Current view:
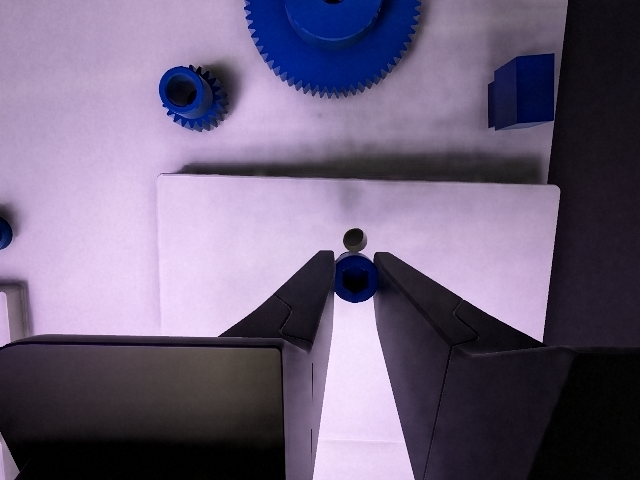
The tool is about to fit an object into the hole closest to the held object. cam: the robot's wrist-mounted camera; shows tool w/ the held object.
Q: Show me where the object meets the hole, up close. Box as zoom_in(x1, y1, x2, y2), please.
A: zoom_in(290, 180, 400, 290)
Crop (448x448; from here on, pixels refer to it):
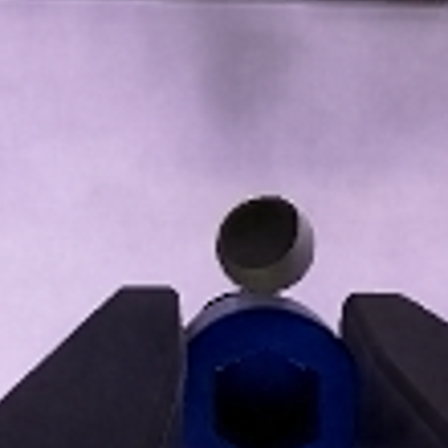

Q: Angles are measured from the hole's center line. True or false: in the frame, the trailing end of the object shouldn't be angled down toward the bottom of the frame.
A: False

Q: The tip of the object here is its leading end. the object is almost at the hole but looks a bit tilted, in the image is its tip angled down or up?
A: its tip is angled down.

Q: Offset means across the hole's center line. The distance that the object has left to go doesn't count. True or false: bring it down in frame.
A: False

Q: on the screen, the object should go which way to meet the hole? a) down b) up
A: b

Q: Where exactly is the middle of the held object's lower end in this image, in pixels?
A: (240, 340)

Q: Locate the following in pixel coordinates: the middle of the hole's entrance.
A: (265, 245)

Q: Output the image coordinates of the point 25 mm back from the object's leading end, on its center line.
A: (260, 395)

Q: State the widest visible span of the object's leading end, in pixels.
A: 102 px

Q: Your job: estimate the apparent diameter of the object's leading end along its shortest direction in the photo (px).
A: 99 px

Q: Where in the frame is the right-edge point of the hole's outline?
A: (315, 245)

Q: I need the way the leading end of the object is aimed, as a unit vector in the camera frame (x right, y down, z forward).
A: [0.02, -0.09, 1.00]

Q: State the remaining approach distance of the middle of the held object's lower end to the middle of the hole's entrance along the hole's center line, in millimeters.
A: Unclear when looking along the axis: probably 9 to 24 mm. A look from the side would settle it.

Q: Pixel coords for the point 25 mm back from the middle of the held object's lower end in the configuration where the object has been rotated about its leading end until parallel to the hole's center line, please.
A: (264, 417)

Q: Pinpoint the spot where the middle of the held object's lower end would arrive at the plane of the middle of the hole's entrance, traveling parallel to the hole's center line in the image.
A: (228, 302)

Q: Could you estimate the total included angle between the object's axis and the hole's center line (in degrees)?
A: 4 deg
